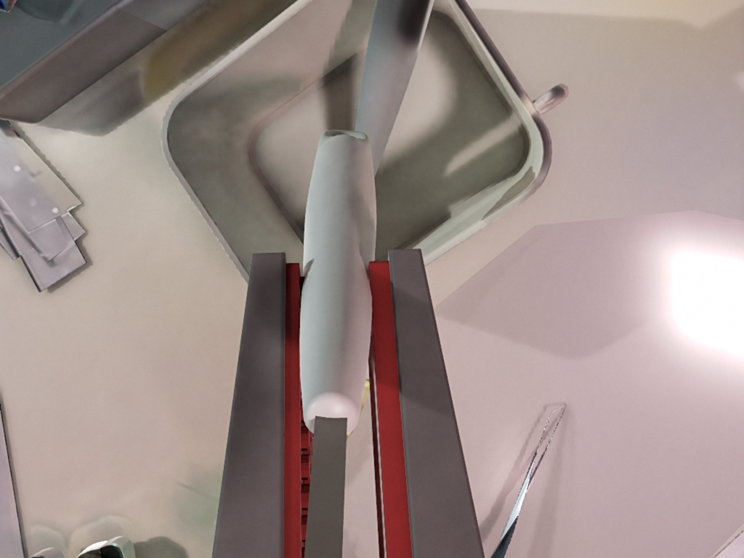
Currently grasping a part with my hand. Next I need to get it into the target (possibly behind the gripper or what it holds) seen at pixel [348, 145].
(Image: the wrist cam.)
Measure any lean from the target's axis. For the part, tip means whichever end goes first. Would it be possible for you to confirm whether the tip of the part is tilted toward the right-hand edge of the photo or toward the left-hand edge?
It is tilted toward the left-hand edge.

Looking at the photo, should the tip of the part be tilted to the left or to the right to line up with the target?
To the right.

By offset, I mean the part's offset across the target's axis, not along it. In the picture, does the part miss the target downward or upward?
It misses upward in the picture.

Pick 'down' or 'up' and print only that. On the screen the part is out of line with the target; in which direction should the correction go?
down

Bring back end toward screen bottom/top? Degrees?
Toward screen top, 14°

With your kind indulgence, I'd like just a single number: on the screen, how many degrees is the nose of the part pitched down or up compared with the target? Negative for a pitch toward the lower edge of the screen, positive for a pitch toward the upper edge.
+14°
